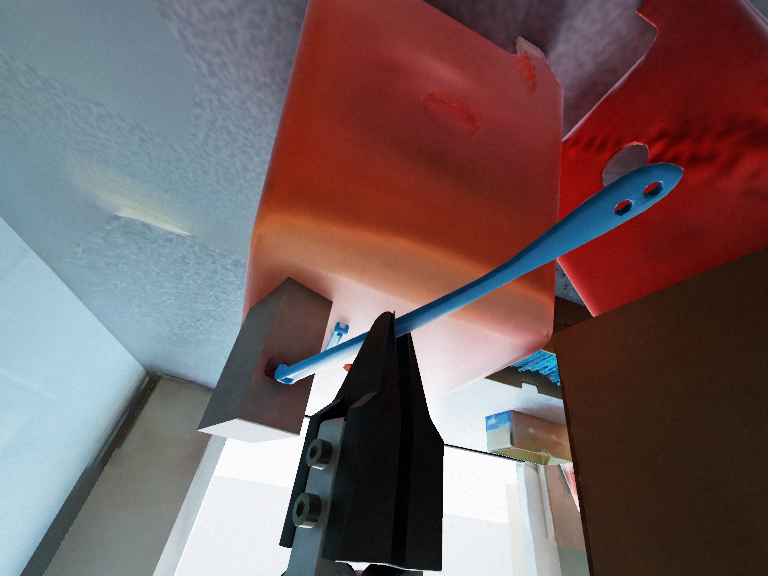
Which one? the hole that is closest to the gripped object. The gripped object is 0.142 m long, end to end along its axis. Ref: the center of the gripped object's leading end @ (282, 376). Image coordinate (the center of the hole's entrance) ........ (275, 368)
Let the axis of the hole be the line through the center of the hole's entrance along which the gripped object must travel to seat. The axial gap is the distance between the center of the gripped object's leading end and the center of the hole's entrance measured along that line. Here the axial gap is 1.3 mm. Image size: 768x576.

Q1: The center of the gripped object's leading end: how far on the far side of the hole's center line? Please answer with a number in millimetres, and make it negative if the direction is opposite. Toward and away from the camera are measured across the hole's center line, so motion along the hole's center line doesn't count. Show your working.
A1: Leading end at (282, 376), hole at (275, 368)
Gap along the axis ≈ 1.3 mm
Pushed straight in, it lands at (280, 377)
Its miss has a component of 1.7 px away from the camera
Scale that way ≈ 2.18 px/mm
Offset = 1.7 / 2.18 = 0.8 mm
Answer: 0.8

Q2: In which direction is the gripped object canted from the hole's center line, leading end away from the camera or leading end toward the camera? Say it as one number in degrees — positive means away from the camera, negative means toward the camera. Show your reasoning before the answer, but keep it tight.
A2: If it were straight, the gripped object would be seen about 28° from end-on
It's seen about 34° from end-on
Its rear end leans 34 - 28 = 6° away from the camera, so its leading end points toward the camera
Answer: -6

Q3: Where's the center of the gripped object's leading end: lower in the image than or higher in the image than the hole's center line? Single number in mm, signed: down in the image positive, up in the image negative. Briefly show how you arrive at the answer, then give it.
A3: Leading end at (282, 376), hole at (275, 368)
Gap along the axis ≈ 1.3 mm
Pushed straight in, it lands at (280, 377)
Its miss has a component of 9.6 px down in the image
Scale that way ≈ 2.29 px/mm
Offset = 9.6 / 2.29 = 4.2 mm
Answer: 4.2

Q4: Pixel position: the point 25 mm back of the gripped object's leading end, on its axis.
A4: (316, 358)

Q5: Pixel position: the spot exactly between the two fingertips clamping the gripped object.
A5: (393, 312)

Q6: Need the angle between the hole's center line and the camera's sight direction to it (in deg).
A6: 27

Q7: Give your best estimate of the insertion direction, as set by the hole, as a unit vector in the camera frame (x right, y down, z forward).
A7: [-0.67, 0.37, 0.64]

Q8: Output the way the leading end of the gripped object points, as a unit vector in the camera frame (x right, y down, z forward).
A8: [-0.72, 0.44, 0.54]

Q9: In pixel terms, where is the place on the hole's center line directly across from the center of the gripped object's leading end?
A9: (276, 368)

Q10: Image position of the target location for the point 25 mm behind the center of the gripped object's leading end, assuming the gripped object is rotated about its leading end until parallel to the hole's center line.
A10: (312, 364)

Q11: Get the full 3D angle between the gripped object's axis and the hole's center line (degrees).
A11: 7
